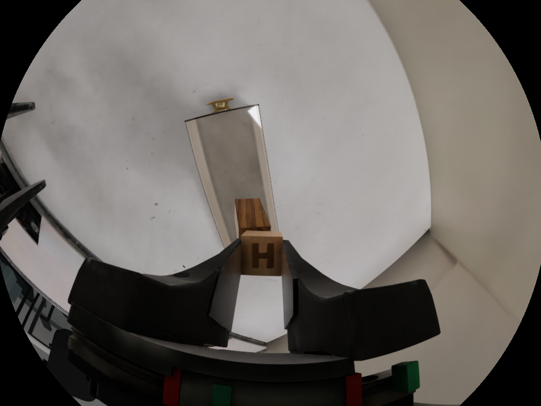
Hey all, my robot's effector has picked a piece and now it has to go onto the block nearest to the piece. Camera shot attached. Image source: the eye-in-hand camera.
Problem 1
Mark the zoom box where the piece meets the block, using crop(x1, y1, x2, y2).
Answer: crop(210, 180, 310, 280)
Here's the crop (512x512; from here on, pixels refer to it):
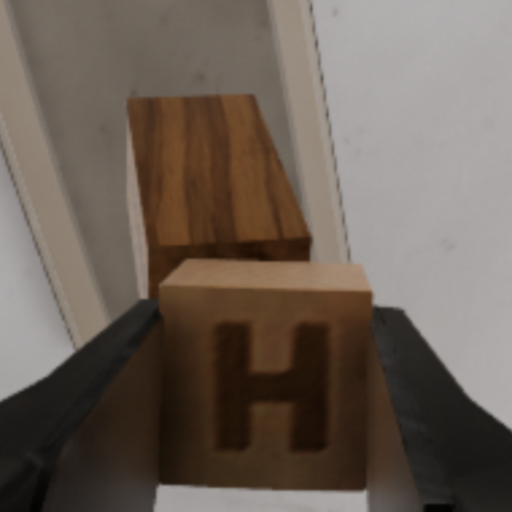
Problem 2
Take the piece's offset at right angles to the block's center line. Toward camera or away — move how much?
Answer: 1 mm away from the camera.
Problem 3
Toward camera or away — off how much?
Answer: 1 mm toward the camera.
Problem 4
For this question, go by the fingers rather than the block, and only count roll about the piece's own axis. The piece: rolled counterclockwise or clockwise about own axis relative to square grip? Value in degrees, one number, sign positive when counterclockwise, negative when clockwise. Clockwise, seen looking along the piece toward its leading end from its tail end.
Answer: +0.8
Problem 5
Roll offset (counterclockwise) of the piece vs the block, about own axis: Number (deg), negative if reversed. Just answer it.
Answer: -0.4
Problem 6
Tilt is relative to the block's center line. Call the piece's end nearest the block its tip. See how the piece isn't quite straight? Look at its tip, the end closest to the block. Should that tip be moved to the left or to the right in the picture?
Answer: Left
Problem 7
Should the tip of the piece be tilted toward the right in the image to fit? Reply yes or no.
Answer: no
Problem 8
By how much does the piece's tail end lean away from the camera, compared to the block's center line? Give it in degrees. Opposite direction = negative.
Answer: -31.0
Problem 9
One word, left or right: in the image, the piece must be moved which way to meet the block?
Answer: left
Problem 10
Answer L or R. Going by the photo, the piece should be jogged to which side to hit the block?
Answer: L
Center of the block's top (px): (228, 308)
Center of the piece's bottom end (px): (272, 347)
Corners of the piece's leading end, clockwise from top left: (185, 258), (362, 263), (357, 433), (184, 427)
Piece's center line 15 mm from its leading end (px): (268, 368)
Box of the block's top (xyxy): [146, 236, 314, 374]
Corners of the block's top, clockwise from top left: (146, 246), (314, 236), (302, 362), (149, 374)
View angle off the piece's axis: 12.5°
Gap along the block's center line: 15 mm
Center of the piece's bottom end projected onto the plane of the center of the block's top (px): (256, 294)
